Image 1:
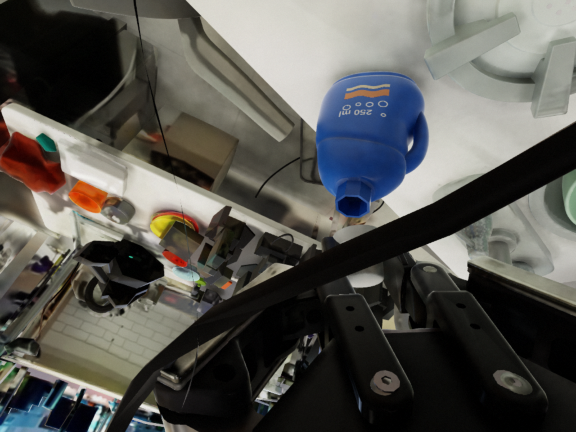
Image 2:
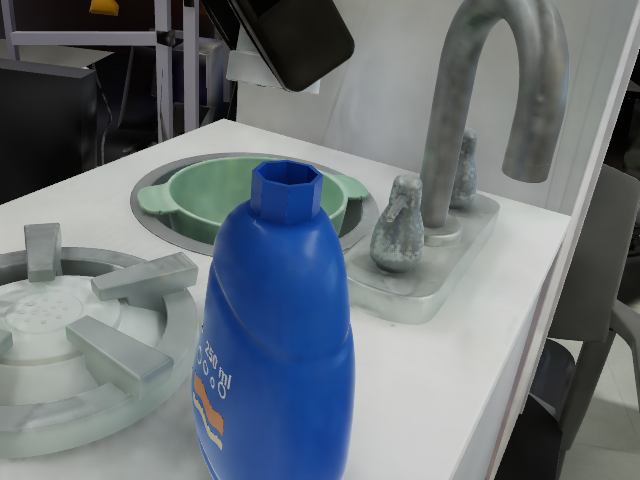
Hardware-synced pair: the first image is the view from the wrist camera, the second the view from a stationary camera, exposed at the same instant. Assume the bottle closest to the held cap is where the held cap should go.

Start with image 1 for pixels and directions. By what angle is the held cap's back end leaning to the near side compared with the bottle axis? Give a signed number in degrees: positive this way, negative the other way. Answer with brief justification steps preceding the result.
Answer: Leading end at (357, 236)
20 mm back along its center line: (362, 274)
If it were straight, that would be at (353, 270)
The difference has a component of 3.2 px to the far side
At about 1.1 px/mm, that's 3.2 / 1.1 = 2.9 mm
Its back end leans asin(2.9 / 20) = 8° that way, so its leading end points to the near side
Answer: -8
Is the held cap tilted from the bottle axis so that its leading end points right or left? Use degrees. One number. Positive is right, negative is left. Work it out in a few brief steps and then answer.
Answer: Leading end at (357, 236)
20 mm back along its center line: (362, 274)
If it were straight, that would be at (353, 270)
The difference has a component of 10.4 px right
At about 2.21 px/mm, that's 10.4 / 2.21 = 4.7 mm
Its back end leans asin(4.7 / 20) = 14° that way, so its leading end points left
Answer: -14
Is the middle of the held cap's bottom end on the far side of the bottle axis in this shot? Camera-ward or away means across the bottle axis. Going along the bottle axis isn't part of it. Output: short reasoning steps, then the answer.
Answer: Image 1: leading end at (357, 236), bottle at (352, 206)
Image 2: leading end at (272, 87), bottle at (287, 172)
Let g be the gap along the axis, d the offset away from image 1's camera, and s the offset to the right in image 1
s ≈ 5.0 mm
In image 1 it looks 14.1 mm out along the axis: 0.75 g + 0.66 d - 0.01 s = 14.1
In image 2 it looks -5.9 mm across the axis (right is positive): 0.95 d - 0.32 s = -5.9
Solving: g = 22.8 mm, d = -4.5 mm
Answer: no
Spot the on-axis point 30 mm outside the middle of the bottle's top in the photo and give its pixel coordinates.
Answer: (345, 251)
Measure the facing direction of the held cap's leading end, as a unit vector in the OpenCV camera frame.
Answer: [-0.01, -0.86, 0.52]
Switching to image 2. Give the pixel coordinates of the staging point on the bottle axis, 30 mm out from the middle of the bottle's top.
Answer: (296, 66)
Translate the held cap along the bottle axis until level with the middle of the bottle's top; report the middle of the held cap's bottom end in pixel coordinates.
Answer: (267, 166)
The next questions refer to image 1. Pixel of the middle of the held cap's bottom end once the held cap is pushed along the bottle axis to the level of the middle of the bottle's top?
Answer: (362, 202)
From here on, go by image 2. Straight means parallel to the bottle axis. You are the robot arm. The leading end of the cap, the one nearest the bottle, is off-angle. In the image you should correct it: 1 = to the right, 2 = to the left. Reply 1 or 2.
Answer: 1
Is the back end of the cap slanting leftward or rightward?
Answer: It slants rightward.
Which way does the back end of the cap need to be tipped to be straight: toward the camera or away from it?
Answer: The back end needs to be tipped toward the camera.
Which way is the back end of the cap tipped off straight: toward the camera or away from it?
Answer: The back end is tipped away from the camera.
